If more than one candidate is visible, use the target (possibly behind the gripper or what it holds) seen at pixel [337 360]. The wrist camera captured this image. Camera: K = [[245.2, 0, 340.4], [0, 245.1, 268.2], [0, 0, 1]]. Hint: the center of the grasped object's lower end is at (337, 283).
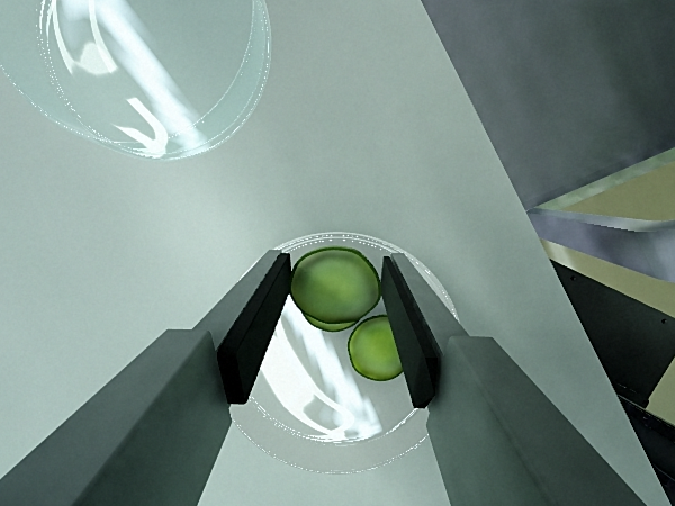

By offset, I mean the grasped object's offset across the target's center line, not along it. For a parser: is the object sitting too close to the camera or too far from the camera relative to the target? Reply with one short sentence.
It is too close to the camera.

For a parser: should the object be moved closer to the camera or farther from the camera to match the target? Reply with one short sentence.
It should be moved farther from the camera.

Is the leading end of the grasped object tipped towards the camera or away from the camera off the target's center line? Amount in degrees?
towards, 23 degrees

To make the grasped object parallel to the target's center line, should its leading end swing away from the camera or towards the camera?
away
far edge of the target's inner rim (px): (333, 471)
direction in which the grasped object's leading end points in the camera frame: [0.01, -0.49, 0.87]
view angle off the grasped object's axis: 33 degrees
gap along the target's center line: 14.0 mm
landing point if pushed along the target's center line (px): (337, 278)
